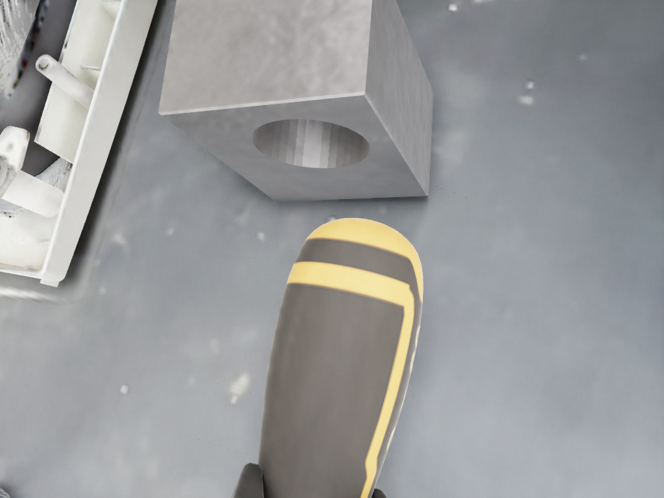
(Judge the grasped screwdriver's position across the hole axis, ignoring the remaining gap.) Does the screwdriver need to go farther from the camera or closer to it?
Farther from the camera, by 23.9 mm.
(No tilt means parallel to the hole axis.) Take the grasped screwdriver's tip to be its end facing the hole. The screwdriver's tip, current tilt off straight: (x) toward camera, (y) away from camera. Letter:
x
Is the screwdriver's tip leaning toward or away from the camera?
It's leaning toward the camera.
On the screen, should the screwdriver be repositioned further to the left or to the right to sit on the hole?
It should be repositioned further to the left.
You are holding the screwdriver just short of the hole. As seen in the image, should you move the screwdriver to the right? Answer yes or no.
No
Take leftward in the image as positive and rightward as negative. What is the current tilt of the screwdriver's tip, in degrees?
-9°
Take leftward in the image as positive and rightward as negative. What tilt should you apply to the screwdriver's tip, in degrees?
9°
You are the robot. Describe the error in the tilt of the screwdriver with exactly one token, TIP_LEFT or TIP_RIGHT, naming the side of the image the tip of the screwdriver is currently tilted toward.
TIP_RIGHT
